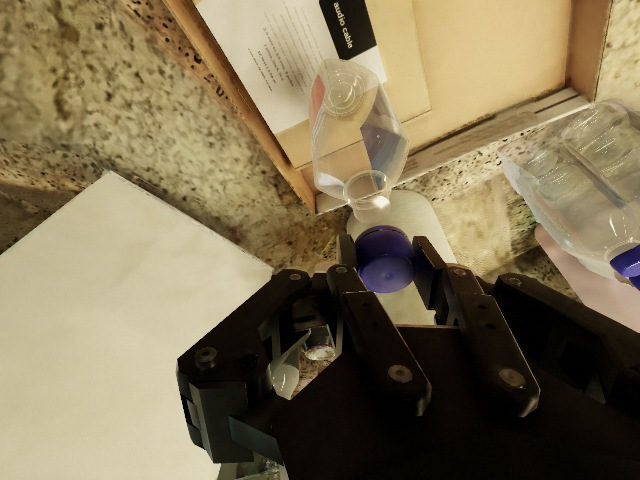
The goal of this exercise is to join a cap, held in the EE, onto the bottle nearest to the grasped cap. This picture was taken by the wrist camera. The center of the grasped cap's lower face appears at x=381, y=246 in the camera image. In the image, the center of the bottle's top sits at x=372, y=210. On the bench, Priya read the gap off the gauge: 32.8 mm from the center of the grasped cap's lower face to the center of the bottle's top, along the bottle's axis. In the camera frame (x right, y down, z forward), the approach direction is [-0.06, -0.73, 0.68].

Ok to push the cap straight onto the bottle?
Not yet. Tilt the cap's back end 2 degrees right and 8 degrees to the far side, pivoting on its leading end. Shift the cap 3.5 mm to the far side. Then push it straight on.
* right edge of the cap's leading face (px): x=409, y=239
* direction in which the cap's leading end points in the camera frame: [0.01, -0.65, 0.76]
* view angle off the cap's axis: 42 degrees
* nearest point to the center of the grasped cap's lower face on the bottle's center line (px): x=382, y=250
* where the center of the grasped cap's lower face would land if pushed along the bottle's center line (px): x=370, y=206
